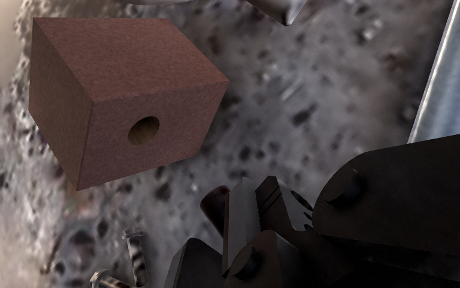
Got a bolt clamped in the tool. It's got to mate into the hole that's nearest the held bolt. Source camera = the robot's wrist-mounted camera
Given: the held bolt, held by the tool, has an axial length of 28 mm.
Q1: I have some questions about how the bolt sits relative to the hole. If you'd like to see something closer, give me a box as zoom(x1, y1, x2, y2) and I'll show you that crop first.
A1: zoom(90, 80, 250, 240)
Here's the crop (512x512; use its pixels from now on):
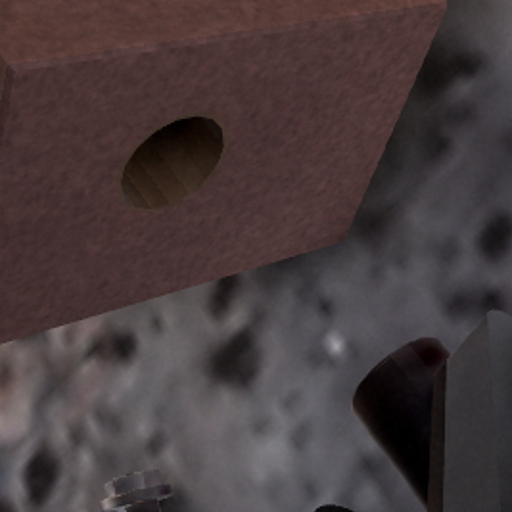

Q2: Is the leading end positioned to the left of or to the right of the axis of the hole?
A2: Right

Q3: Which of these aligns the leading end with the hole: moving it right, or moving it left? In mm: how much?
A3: 4.2 mm left

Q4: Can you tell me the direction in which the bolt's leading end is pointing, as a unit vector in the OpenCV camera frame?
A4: [-0.59, -0.69, 0.42]

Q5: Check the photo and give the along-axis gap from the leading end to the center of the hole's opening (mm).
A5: 29.3

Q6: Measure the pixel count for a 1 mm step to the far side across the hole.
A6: 6.0

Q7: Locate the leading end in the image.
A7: (395, 373)

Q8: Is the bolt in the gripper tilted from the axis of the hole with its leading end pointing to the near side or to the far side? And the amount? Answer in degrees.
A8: 1° to the near side

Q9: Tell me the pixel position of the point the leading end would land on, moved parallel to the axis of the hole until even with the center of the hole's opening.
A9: (224, 159)

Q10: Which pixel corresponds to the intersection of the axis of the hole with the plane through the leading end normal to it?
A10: (345, 388)

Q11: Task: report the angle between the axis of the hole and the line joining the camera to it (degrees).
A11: 55

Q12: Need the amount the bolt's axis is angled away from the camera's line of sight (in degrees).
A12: 70

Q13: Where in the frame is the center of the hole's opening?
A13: (173, 163)

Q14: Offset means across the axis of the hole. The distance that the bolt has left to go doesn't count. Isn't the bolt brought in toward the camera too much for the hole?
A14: No

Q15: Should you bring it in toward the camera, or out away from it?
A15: In toward the camera
